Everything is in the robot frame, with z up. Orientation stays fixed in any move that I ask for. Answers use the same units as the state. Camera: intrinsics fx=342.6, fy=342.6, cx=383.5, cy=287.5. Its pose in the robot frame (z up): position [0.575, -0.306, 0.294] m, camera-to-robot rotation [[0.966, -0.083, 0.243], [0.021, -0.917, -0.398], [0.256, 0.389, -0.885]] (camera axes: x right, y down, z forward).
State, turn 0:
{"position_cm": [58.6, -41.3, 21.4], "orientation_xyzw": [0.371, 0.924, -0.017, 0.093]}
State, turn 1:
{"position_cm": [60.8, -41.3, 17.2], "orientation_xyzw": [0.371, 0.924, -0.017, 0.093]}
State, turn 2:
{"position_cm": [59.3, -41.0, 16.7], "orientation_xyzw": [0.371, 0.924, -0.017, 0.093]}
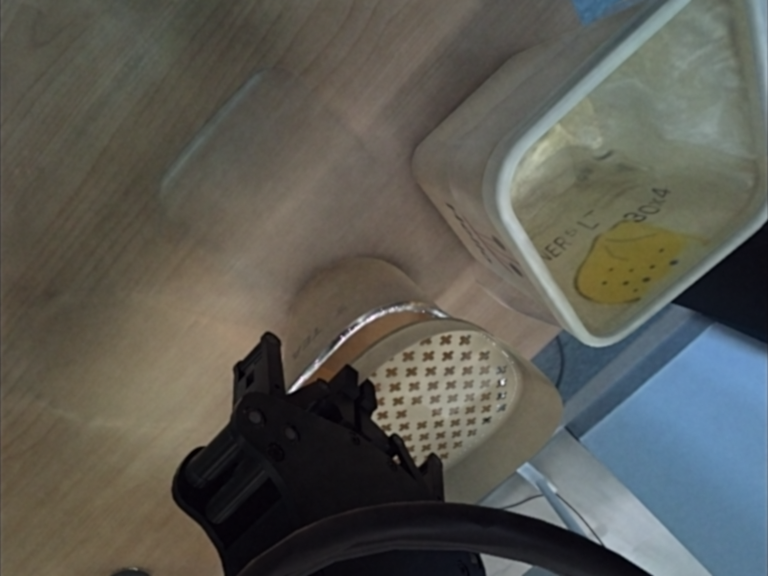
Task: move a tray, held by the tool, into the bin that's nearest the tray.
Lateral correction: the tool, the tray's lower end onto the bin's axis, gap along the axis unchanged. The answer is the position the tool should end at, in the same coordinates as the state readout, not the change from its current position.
[58.7, -43.1, 16.7]
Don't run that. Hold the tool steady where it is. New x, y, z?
[59.3, -41.0, 16.7]
